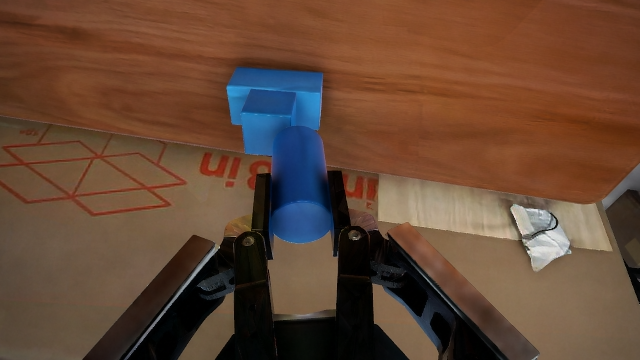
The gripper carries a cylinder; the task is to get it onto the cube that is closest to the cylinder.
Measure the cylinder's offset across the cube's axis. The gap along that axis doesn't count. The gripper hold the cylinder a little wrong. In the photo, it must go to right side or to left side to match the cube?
Left side
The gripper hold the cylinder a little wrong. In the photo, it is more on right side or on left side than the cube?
Right side
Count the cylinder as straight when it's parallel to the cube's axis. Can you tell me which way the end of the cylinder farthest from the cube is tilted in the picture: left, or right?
Right
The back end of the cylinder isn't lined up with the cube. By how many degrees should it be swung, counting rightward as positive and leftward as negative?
-7°
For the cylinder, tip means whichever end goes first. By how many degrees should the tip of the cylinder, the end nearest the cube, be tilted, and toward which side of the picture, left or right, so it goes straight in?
7° to the right
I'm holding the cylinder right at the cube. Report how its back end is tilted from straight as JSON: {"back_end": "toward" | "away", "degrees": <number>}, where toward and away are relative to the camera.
{"back_end": "toward", "degrees": 3}
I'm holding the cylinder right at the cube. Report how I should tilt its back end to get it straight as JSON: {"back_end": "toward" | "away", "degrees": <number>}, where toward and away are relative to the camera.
{"back_end": "away", "degrees": 3}
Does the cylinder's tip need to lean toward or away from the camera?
It needs to lean toward the camera.
